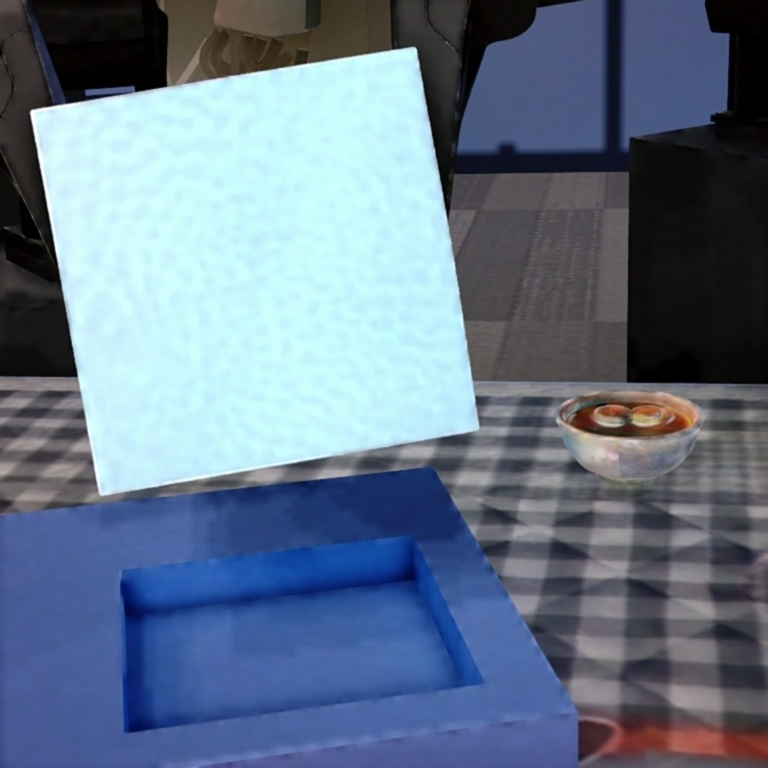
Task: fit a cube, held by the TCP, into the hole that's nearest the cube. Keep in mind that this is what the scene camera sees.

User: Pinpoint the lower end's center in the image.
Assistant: (291, 443)

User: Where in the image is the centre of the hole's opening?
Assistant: (286, 621)

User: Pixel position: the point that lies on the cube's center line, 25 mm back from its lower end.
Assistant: (266, 301)

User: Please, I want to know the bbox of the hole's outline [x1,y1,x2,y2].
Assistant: [119, 535, 486, 733]

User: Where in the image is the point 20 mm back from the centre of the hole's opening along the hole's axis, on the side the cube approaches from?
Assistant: (279, 527)

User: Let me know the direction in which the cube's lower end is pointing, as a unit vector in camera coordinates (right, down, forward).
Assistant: [0.16, 0.98, 0.07]

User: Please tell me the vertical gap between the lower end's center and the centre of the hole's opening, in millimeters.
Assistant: 42.7

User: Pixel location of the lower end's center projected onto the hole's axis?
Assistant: (271, 415)

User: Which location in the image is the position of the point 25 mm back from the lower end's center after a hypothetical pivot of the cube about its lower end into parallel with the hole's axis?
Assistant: (281, 304)

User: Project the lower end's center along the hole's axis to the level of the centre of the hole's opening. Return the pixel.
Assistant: (306, 659)

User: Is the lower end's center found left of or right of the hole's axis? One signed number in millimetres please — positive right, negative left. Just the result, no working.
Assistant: 3.2

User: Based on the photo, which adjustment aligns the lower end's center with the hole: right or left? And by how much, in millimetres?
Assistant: 3.2 mm left

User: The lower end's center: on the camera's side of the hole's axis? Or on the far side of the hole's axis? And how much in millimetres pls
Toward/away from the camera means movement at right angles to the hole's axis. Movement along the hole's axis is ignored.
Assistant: 15.2 mm to the camera's side

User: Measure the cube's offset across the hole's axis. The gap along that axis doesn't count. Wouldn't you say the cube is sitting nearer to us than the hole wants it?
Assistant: Yes

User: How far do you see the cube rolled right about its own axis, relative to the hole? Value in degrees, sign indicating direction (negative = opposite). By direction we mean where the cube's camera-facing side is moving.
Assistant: -5

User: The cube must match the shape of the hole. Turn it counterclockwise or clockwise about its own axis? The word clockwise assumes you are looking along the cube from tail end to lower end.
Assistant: counterclockwise

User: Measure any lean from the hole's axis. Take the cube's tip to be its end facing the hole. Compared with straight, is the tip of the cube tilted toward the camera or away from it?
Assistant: The tip is tilted 15° toward the camera.

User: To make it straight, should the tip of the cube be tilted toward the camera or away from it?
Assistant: The tip should be tilted 15° away from the camera.
